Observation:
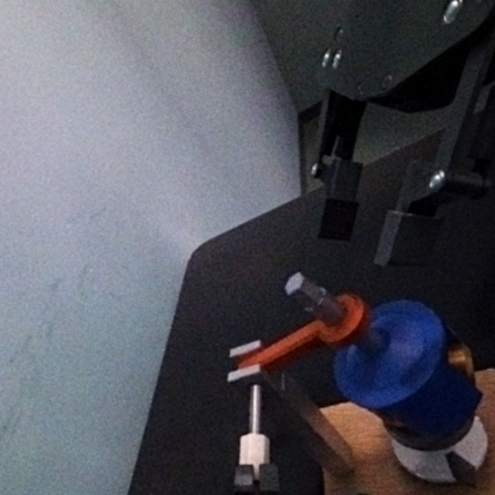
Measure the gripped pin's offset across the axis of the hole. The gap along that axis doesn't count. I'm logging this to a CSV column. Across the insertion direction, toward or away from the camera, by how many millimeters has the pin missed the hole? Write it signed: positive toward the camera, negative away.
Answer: 4.1
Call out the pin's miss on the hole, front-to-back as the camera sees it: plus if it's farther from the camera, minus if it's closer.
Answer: -4.1 mm
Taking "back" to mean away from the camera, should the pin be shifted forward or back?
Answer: back
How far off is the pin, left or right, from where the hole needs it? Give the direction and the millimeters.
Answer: 2.3 mm right
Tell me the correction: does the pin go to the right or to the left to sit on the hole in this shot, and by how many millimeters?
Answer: To the left, 2.3 millimeters
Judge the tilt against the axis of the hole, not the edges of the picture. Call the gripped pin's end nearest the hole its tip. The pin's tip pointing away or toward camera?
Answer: toward
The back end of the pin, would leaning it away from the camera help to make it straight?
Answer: No
